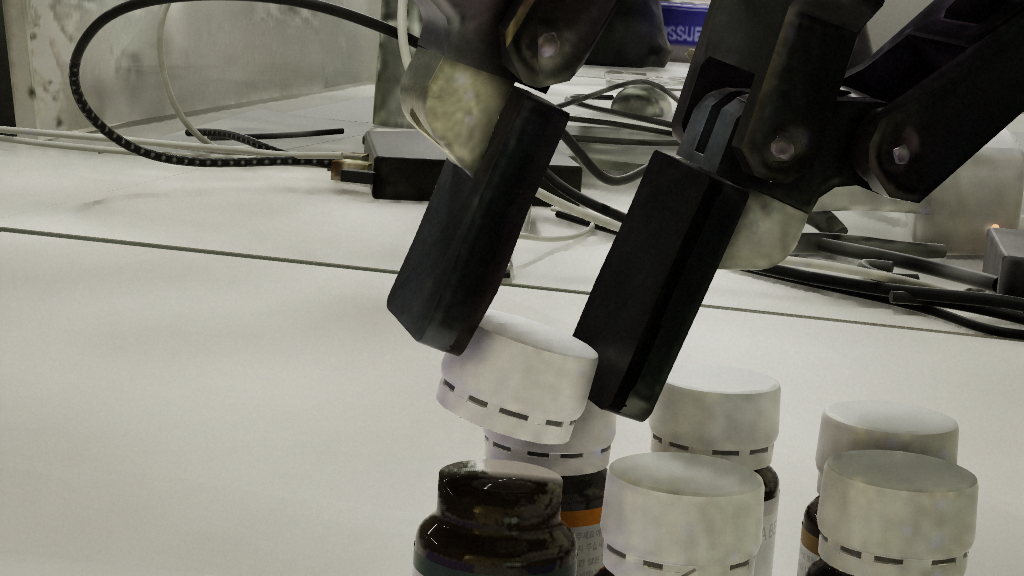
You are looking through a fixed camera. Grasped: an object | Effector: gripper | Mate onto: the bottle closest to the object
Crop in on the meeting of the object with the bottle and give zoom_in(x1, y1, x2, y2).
zoom_in(370, 280, 640, 550)
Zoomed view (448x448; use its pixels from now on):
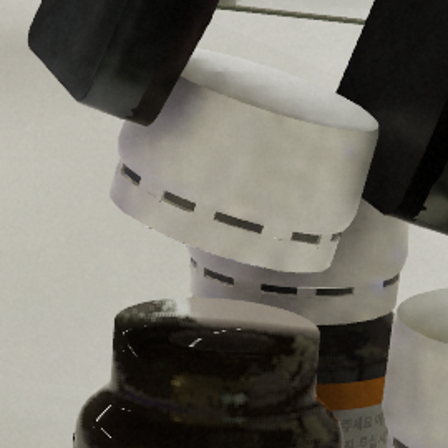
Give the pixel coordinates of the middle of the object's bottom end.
(219,228)
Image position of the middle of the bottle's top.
(217,326)
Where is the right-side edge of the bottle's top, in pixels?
(321,333)
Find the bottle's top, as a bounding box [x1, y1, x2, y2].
[114, 297, 320, 357]
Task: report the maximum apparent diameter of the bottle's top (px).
207 px
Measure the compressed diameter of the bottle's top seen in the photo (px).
58 px
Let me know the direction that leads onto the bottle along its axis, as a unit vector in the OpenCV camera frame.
[-0.07, 0.98, 0.18]
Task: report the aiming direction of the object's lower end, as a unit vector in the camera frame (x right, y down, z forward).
[-0.31, 0.94, 0.15]
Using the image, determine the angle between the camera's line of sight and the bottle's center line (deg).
73.6°
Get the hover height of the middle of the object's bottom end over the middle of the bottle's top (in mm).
8 mm
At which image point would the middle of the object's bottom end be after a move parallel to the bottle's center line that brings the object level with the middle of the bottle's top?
(213,318)
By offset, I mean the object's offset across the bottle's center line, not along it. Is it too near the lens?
No
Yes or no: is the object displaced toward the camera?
No
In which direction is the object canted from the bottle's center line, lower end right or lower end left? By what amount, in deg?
left, 14.1°
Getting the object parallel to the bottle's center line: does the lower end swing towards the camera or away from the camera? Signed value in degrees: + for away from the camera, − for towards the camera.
+1.4
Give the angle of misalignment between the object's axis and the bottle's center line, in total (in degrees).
14.2°
